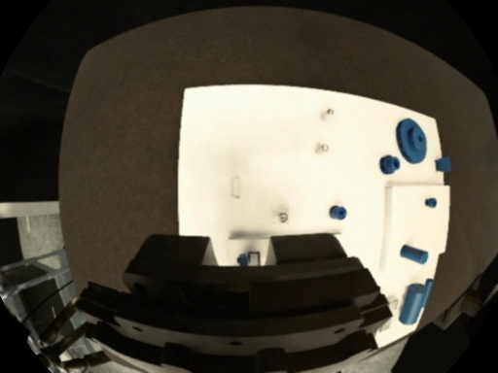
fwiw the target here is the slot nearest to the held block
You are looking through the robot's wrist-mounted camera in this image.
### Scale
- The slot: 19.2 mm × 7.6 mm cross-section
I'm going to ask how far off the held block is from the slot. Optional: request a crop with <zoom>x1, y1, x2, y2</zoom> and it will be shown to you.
<zoom>200, 210, 300, 310</zoom>
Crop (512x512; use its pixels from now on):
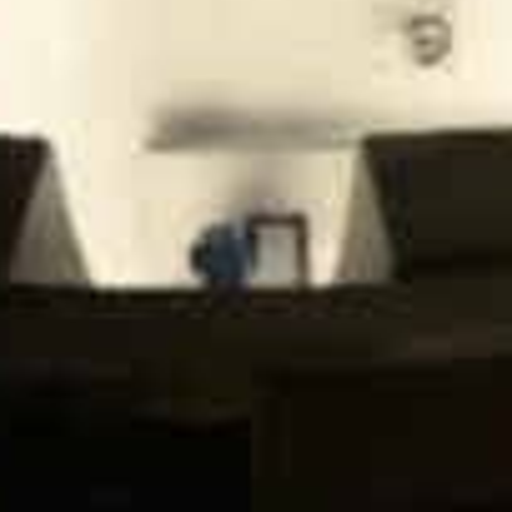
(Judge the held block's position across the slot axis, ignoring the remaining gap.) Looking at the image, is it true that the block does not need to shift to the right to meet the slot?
No
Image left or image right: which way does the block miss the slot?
Image left
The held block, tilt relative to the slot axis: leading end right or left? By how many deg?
Unclear from this view: probably between 14° left and 16° right. I'd look again from closer, or from another side.
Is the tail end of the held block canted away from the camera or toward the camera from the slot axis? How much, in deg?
Unclear from this view: somewhere between 3° toward and 31° away. A closer look or another angle would help.
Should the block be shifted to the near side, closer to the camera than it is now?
No
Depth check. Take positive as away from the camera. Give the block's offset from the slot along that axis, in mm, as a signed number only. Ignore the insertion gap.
-2.5
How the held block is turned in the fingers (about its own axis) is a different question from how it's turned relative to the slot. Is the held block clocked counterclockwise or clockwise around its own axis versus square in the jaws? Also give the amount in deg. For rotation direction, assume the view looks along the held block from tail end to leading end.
counterclockwise, 9°
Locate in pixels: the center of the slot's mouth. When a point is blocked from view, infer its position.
(277,272)
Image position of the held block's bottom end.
(226,269)
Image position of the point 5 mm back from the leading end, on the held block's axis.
(226,280)
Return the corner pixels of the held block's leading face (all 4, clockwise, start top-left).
(199,227), (235,222), (252,308), (217,314)
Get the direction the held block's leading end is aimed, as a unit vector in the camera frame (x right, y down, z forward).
[-0.03, -0.03, 1.00]
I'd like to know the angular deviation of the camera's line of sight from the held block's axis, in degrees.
25°
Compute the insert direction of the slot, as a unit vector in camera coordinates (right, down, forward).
[-0.01, 0.03, 1.00]
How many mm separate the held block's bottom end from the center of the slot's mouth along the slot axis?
Unclear from this far: about 0 to 14 mm. A closer look would help.
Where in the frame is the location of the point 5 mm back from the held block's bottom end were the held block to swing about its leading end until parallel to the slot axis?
(226,279)
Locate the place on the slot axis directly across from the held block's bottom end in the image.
(278,279)
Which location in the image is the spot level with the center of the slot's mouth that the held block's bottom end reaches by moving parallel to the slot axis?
(226,261)
